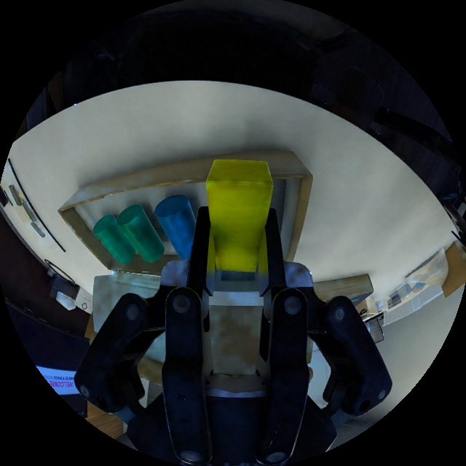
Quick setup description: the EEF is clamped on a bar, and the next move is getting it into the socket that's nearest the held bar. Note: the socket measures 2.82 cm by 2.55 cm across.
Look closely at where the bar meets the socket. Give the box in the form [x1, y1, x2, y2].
[130, 120, 320, 310]
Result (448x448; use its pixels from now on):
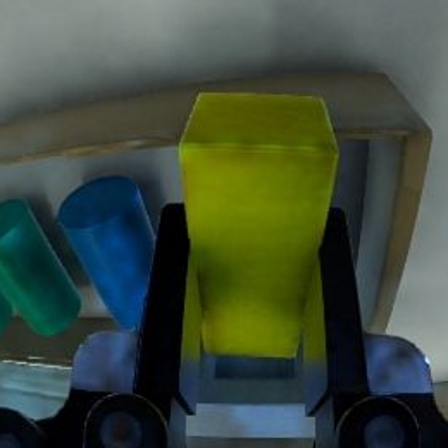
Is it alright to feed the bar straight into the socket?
Not yet. Swing the bar's rear end 6.3° left, pivoting on its leading end. Shift the bar 5 mm farther from the camera. Then guide it straight in.
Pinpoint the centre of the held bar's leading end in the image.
[251, 324]
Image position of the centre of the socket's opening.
[251, 343]
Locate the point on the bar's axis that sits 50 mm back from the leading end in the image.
[258, 166]
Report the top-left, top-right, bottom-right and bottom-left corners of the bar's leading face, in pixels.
[211, 292], [293, 295], [295, 359], [203, 355]
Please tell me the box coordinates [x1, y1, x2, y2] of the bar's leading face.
[203, 292, 295, 359]
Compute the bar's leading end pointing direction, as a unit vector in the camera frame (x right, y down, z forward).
[-0.01, 0.67, 0.74]
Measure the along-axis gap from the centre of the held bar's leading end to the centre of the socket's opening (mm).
18 mm
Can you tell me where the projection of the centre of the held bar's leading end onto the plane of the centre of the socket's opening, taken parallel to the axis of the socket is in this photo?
[256, 357]
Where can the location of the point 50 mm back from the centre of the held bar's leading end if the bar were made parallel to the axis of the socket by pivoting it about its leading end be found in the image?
[226, 165]
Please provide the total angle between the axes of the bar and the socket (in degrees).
6.5°
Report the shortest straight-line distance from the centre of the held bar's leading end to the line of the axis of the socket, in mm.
5 mm
